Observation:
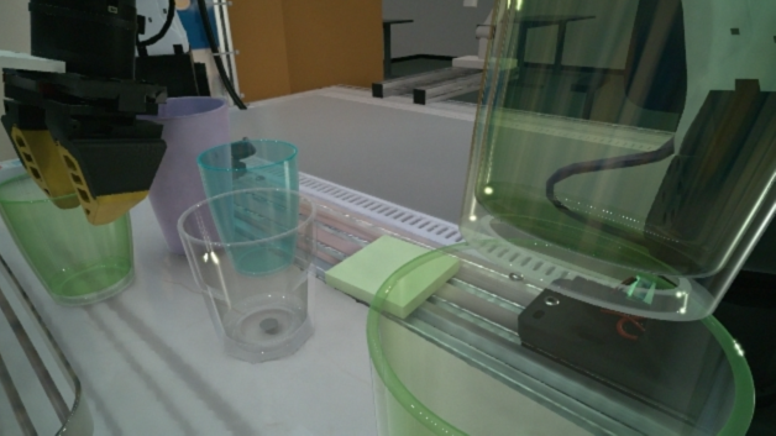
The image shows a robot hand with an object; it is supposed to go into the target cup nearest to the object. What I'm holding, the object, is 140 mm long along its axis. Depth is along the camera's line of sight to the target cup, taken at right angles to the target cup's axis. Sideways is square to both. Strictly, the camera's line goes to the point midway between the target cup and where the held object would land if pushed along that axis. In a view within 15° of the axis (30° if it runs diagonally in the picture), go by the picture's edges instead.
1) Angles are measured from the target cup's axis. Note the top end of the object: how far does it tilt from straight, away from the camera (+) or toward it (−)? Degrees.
14°
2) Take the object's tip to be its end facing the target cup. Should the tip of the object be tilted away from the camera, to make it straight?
Yes
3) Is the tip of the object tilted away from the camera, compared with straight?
No
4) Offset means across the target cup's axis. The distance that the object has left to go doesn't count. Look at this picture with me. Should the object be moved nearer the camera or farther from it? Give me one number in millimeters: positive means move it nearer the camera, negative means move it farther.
+14.3 mm
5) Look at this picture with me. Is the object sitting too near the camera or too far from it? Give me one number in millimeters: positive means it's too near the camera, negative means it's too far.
-14.3 mm
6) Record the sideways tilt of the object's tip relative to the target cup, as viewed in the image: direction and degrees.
Left, 9°
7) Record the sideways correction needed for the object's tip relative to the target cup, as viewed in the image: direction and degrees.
Right, 9°
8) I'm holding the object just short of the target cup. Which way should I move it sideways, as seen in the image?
Left.
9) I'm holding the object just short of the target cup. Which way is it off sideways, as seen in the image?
Right.
